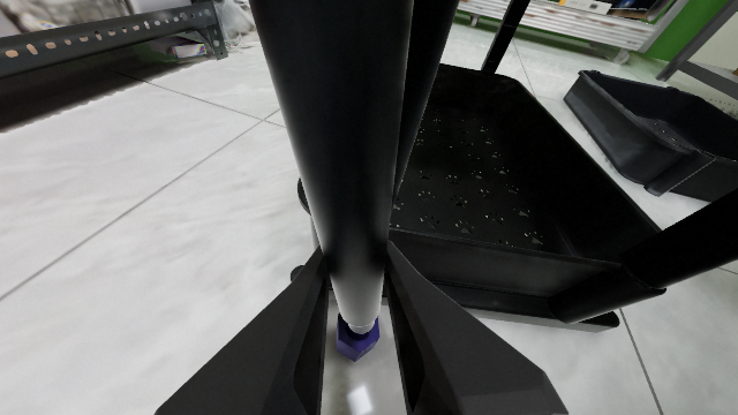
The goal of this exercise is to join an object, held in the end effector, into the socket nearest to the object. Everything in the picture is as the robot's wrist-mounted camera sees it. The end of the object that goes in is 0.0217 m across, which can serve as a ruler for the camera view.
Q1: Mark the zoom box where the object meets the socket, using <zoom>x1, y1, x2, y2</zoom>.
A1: <zoom>310, 230, 430, 350</zoom>
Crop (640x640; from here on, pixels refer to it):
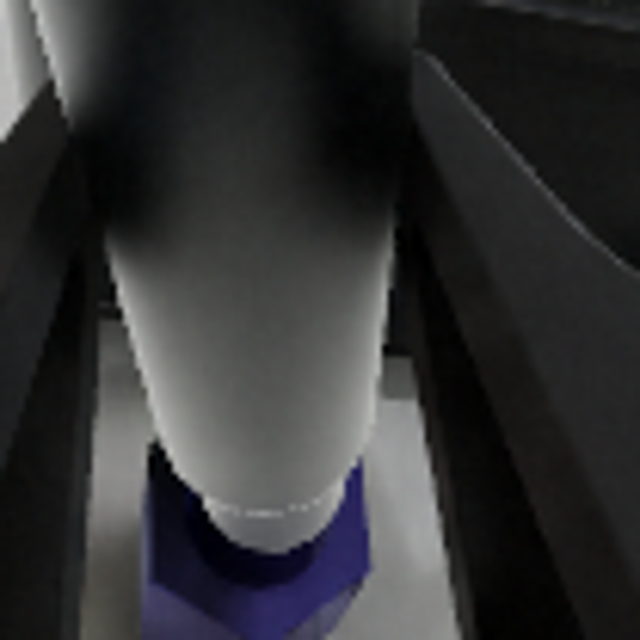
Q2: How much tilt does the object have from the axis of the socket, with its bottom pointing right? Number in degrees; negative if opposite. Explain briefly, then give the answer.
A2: Bottom at (272, 473)
50 mm back along its center line: (261, 350)
If it were straight, that would be at (318, 341)
The difference has a component of 50.8 px left
At about 8.45 px/mm, that's 50.8 / 8.45 = 6.0 mm
Its rear end leans asin(6.0 / 50) = 7° that way, so its bottom points right
Answer: 7
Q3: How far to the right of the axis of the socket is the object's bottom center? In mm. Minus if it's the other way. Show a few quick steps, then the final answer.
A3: Bottom at (272, 473), socket at (259, 505)
Gap along the axis ≈ 16.0 mm
Pushed straight in, it lands at (261, 505)
Its miss has a component of 2.2 px right
Scale that way ≈ 6.39 px/mm
Offset = 2.2 / 6.39 = 0.3 mm
Answer: 0.3
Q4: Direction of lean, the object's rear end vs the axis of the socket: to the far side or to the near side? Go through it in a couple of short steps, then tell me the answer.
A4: Bottom at (272, 473)
50 mm back along its center line: (261, 350)
If it were straight, that would be at (318, 341)
The difference has a component of 27.7 px to the near side
At about 8.22 px/mm, that's 27.7 / 8.22 = 3.4 mm
Its rear end leans asin(3.4 / 50) = 4° that way, so its bottom points to the far side
Answer: Near side
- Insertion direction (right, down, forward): [-0.13, 0.66, 0.73]
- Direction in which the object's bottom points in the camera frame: [0.00, 0.65, 0.76]
